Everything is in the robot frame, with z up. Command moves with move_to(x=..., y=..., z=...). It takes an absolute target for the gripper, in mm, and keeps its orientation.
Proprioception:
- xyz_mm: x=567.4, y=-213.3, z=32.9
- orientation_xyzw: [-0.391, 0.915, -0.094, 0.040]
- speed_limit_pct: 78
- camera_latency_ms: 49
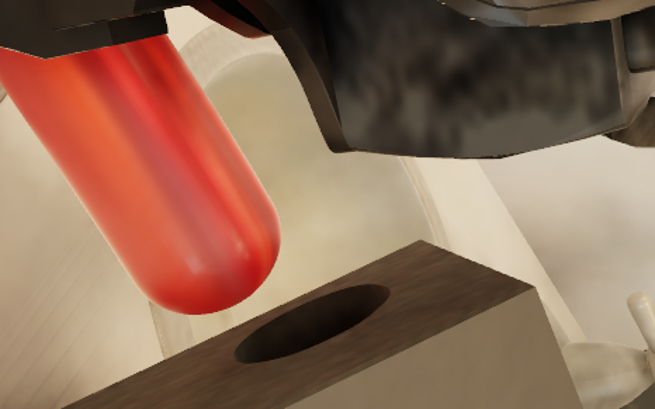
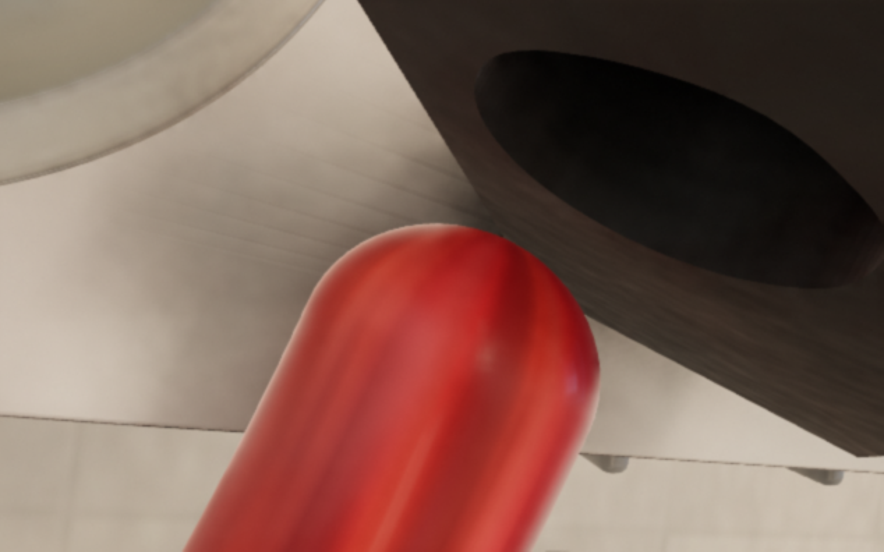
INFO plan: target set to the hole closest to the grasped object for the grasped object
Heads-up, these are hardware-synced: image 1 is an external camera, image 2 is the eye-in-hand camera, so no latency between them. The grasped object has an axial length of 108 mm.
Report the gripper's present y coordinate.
-213.3 mm
